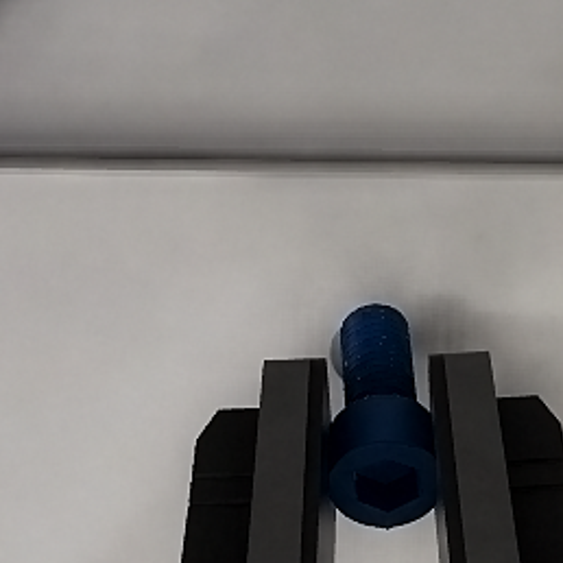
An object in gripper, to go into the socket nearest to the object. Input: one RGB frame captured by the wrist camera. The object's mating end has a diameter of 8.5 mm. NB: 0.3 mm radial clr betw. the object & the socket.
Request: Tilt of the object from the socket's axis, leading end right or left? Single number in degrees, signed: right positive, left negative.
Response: -12

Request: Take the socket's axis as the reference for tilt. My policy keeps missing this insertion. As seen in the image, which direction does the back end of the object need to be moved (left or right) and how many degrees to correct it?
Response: Left, 12 degrees

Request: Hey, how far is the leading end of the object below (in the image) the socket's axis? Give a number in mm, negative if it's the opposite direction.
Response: -4.4

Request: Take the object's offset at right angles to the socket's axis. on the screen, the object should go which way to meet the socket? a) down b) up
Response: a

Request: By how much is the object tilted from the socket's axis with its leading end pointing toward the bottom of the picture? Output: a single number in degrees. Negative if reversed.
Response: -26
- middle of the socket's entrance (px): (366, 353)
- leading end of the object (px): (374, 329)
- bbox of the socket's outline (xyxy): [331, 318, 401, 388]
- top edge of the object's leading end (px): (374, 300)
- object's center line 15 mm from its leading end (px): (380, 406)
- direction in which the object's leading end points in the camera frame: [-0.10, -0.60, 0.80]
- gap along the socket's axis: 6.6 mm
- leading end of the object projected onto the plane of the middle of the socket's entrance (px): (384, 319)
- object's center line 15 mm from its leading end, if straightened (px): (349, 353)
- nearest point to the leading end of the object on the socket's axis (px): (355, 364)
